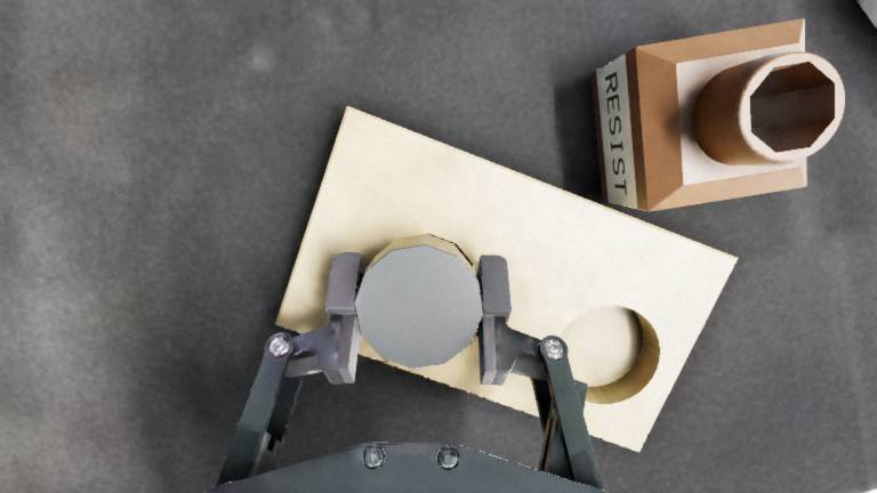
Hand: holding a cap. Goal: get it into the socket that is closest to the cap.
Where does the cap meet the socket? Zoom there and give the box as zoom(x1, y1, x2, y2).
zoom(320, 190, 530, 400)
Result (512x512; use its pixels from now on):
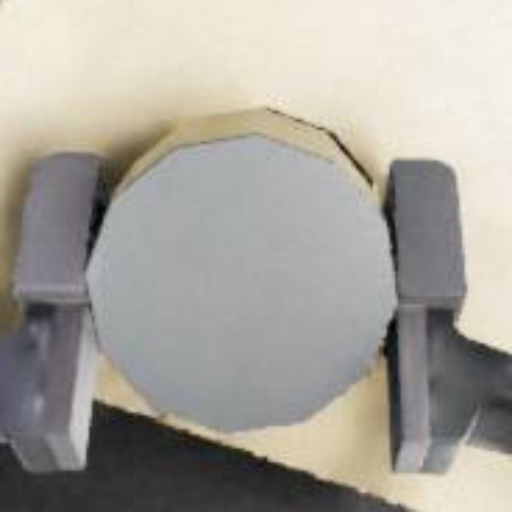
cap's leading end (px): (246, 238)
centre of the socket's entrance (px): (251, 240)
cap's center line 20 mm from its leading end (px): (242, 282)
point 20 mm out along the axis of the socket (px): (246, 284)
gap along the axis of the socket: 9.8 mm
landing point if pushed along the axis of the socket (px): (249, 219)
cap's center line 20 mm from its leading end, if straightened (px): (240, 286)
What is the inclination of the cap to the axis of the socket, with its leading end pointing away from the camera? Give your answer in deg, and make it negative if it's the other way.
1
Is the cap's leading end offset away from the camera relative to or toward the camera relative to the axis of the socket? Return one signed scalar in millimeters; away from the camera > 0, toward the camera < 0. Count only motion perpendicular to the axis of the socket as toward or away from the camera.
-3.0
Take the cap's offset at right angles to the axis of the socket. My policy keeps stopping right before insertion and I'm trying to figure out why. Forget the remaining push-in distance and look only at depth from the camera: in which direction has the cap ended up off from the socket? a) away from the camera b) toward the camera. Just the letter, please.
b
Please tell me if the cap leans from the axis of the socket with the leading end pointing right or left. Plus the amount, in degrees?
0 degrees
